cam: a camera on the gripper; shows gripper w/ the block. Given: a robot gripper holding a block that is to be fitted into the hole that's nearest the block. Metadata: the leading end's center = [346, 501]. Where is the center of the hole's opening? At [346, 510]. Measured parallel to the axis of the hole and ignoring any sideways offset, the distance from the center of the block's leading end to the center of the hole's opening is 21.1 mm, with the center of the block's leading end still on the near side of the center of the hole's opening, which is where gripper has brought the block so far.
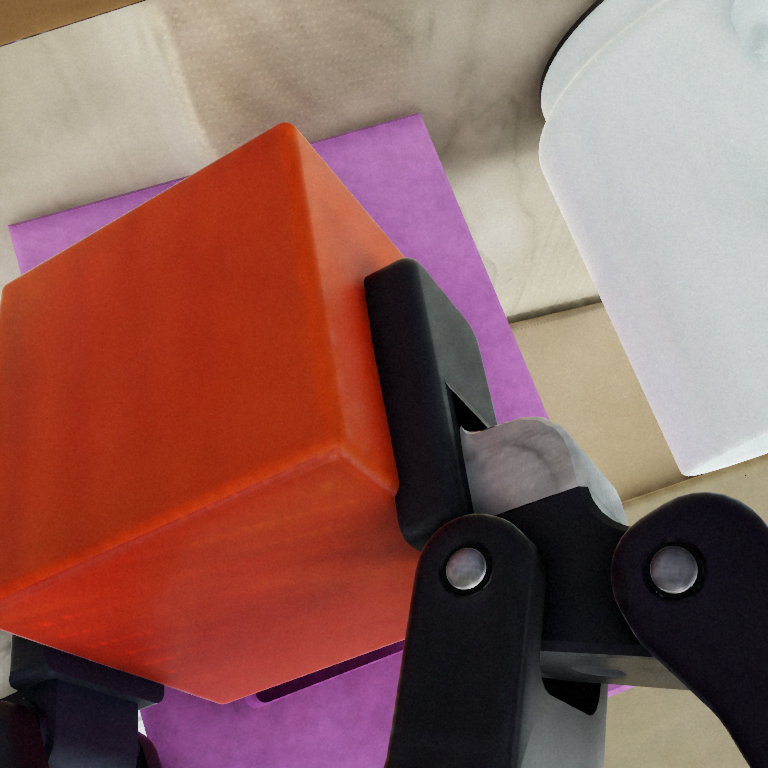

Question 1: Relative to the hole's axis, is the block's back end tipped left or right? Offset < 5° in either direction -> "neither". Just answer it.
left
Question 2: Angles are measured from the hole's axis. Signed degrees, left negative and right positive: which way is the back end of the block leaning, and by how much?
-33°
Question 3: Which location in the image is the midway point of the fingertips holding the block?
[241, 370]
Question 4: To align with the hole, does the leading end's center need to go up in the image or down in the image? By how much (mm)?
up, 2.1 mm
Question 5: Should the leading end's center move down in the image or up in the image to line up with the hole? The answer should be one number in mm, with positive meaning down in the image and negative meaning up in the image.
-2.1
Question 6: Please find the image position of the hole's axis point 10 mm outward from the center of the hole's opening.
[348, 500]
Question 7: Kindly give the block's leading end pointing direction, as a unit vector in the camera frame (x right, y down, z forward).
[0.49, 0.45, 0.75]
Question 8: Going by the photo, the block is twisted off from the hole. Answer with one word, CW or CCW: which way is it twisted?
CW
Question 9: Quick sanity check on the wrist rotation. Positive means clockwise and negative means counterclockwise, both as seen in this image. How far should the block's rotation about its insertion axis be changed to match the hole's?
-7°
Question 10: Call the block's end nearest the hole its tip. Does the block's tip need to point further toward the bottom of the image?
No
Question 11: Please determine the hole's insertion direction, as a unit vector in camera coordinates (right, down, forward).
[-0.07, 0.30, 0.95]
